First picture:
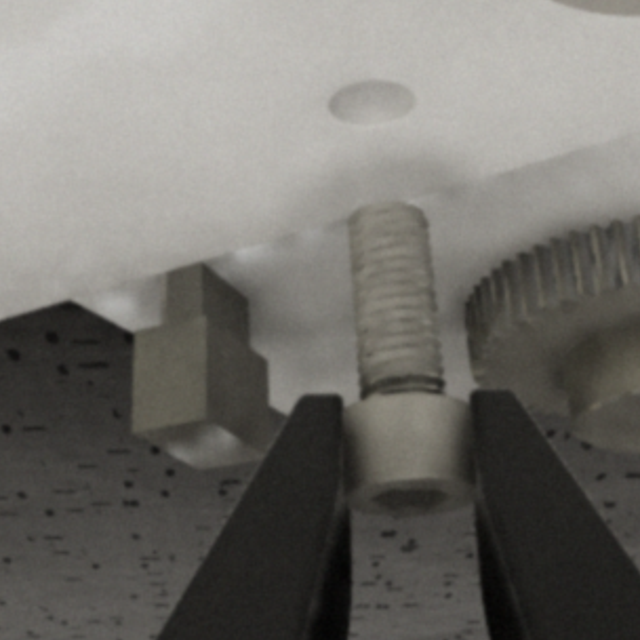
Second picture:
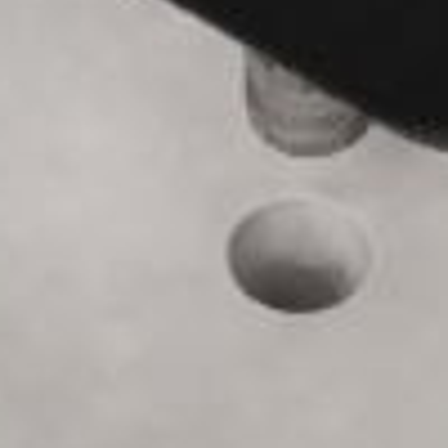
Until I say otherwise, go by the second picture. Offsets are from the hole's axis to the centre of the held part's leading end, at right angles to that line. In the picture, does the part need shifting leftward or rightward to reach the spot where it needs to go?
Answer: It needs shifting leftward.
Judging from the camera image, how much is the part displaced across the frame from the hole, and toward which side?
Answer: 0.6 mm toward the right
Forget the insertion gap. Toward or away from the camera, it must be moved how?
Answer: Toward the camera
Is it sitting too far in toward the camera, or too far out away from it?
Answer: Too far out away from it
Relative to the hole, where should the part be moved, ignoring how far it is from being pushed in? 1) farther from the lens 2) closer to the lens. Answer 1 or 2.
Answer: 2
